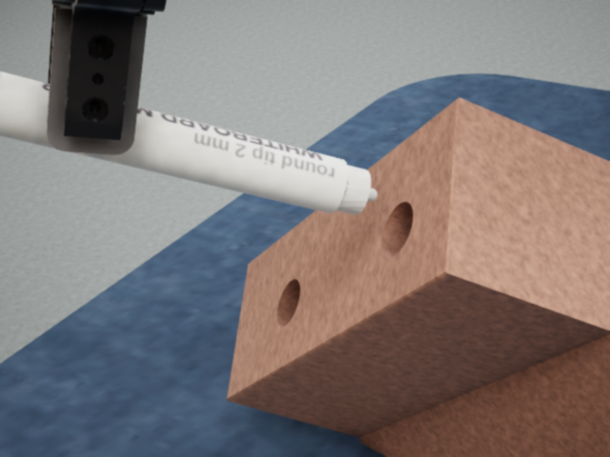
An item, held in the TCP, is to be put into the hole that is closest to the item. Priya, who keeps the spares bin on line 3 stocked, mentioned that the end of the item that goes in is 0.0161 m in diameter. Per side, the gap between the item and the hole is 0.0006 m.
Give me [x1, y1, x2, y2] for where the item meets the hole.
[180, 50, 460, 330]
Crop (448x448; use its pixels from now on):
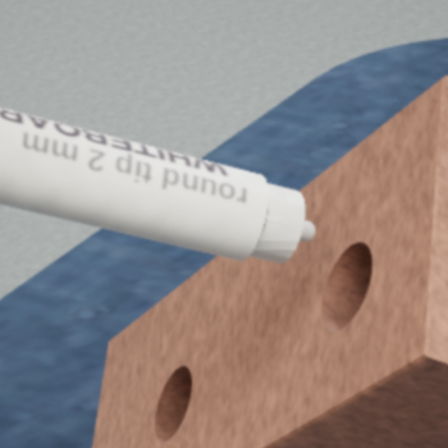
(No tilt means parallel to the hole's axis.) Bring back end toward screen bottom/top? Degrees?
Toward screen top, 6°
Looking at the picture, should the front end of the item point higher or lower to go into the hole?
lower
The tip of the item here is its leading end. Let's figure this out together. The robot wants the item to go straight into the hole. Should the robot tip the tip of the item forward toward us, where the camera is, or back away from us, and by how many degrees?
Back away from us, 2 degrees.
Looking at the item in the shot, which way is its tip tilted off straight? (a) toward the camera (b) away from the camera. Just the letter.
a
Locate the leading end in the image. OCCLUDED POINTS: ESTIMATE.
(314, 233)
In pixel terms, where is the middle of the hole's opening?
(346, 286)
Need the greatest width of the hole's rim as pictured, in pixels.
93
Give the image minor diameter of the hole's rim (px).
41
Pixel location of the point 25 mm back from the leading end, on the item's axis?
(188, 202)
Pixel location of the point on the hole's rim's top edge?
(363, 242)
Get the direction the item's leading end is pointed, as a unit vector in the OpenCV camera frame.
[0.92, 0.21, 0.33]
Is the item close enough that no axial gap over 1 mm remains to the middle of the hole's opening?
no
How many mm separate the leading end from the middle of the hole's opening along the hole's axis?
9.9 mm
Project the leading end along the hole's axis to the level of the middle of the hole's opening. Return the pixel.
(360, 250)
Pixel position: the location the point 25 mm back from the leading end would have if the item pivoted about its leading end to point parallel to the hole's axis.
(194, 188)
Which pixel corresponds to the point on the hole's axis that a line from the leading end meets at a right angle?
(301, 269)
